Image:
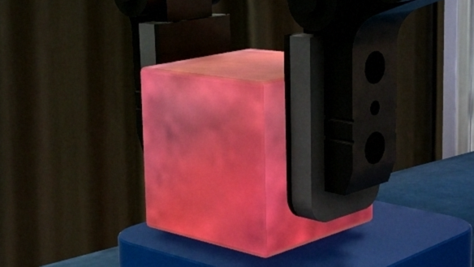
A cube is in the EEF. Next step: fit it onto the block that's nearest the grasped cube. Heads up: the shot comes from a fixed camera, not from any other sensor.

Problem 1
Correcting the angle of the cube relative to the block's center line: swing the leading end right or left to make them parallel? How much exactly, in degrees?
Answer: 0 deg
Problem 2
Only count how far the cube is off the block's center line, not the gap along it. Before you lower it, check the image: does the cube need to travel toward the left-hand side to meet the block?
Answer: No
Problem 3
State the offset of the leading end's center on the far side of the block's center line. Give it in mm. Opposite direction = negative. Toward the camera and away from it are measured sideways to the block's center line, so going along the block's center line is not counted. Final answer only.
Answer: -4.4
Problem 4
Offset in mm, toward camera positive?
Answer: 4.4 mm
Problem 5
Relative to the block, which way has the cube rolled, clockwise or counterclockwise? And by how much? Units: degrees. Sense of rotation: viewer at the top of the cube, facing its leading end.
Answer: 2 deg clockwise
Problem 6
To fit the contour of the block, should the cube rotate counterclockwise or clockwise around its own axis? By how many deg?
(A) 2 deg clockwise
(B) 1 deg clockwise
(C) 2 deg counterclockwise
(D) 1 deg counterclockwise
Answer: C
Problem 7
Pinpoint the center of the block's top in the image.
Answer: [294, 228]
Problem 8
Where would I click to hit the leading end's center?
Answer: [259, 224]
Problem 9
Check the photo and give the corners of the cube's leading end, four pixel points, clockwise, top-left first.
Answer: [144, 227], [253, 194], [374, 220], [265, 259]
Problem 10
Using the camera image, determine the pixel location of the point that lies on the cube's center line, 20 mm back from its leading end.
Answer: [257, 134]
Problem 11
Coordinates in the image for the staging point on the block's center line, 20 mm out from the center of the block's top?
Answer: [293, 140]
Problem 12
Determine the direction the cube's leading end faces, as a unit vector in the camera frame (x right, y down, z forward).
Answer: [0.04, 0.98, 0.17]
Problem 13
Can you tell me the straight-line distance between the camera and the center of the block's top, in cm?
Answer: 26.3 cm
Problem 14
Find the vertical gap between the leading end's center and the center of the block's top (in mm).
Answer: 2.5
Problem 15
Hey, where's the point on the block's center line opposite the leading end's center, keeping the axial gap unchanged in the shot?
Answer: [294, 218]
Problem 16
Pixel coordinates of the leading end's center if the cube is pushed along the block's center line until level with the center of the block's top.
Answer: [259, 234]
